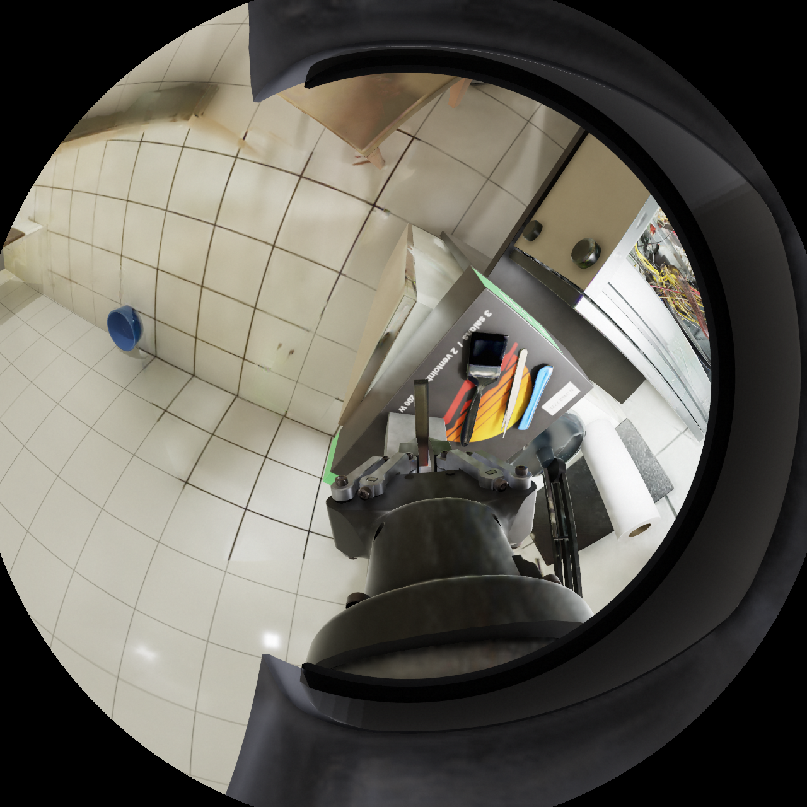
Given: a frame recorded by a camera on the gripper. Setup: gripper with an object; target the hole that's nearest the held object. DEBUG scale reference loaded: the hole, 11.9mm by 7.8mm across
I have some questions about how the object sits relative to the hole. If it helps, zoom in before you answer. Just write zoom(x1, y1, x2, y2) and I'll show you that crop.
zoom(370, 420, 470, 520)
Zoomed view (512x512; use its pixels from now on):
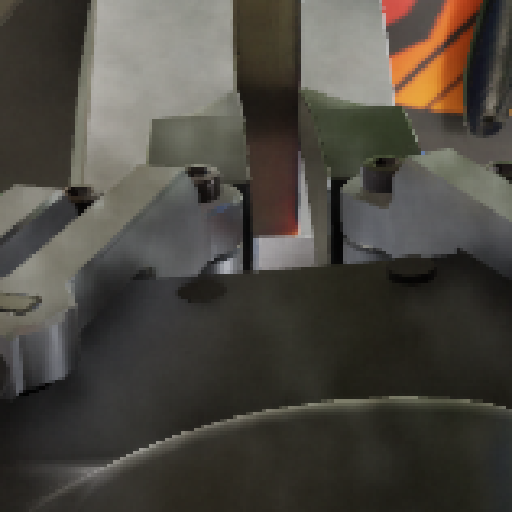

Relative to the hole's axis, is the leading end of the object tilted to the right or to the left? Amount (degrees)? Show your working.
Leading end at (269, 225)
50 mm back along its center line: (266, 11)
If it were straight, that would be at (333, 15)
The difference has a component of 64.8 px to the left
At about 6.86 px/mm, that's 64.8 / 6.86 = 9.4 mm
Its tail end leans asin(9.4 / 50) = 11° that way, so its leading end points to the right
Final answer: right, 11°

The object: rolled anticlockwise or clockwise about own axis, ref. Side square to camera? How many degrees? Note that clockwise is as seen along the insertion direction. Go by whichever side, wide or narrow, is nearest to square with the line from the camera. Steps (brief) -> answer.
Across its leading end, its midline runs from (239, 226) to (299, 223)
Square to the camera, that would run from (239, 225) to (299, 224)
So it's rolled about 2° anticlockwise
Final answer: anticlockwise, 2°

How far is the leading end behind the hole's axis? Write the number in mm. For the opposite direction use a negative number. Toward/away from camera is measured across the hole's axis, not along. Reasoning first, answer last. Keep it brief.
Leading end at (269, 225), hole at (293, 254)
Gap along the axis ≈ 3.8 mm
Pushed straight in, it lands at (265, 238)
Its miss has a component of 6.9 px away from the viewer
Scale that way ≈ 4.52 px/mm
Offset = 6.9 / 4.52 = 1.5 mm
Final answer: 1.5

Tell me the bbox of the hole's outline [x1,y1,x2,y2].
[258, 233, 328, 275]

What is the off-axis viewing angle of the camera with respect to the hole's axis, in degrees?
39°

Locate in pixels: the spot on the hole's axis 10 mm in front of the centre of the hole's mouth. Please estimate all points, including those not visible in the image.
(305, 218)

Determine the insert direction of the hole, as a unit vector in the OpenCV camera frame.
[-0.14, 0.76, 0.64]

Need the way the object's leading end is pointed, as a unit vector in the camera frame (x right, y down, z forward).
[0.05, 0.77, 0.64]

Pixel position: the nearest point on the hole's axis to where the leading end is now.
(297, 241)

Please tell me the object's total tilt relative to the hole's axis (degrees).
11°
